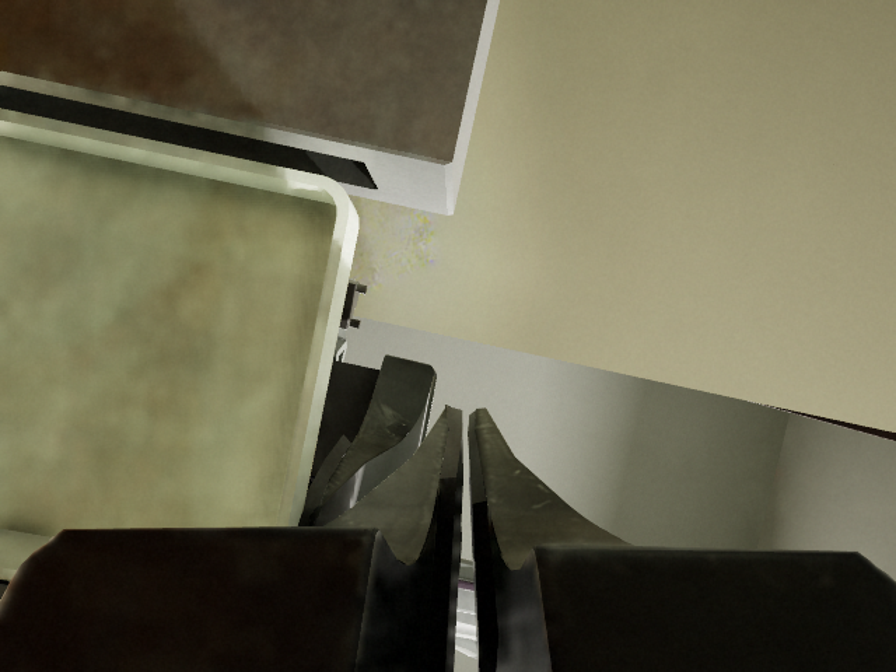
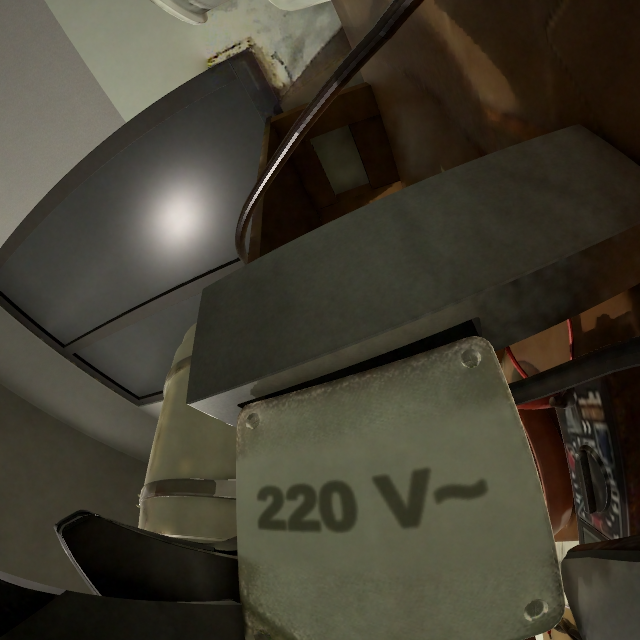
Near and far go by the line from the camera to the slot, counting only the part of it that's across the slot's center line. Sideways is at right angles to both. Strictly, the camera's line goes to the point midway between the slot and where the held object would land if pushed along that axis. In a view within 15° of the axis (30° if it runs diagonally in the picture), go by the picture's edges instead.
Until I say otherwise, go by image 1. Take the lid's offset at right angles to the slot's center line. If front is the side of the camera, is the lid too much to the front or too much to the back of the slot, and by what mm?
Too much to the back, 2.4 mm.
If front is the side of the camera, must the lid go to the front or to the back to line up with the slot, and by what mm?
To the front, 2.4 mm.
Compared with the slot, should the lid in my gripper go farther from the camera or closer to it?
It should go closer to the camera.
